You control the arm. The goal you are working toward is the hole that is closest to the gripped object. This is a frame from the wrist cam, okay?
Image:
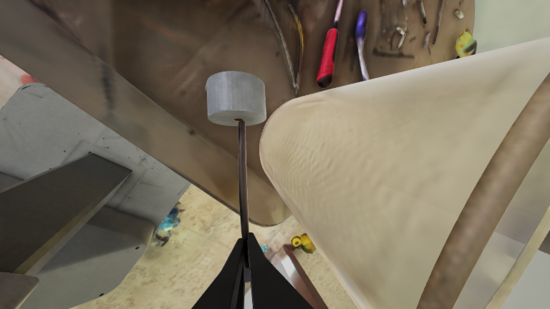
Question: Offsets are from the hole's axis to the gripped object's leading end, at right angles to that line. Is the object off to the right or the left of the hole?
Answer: It's off to the right.

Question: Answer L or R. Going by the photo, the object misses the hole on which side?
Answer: R
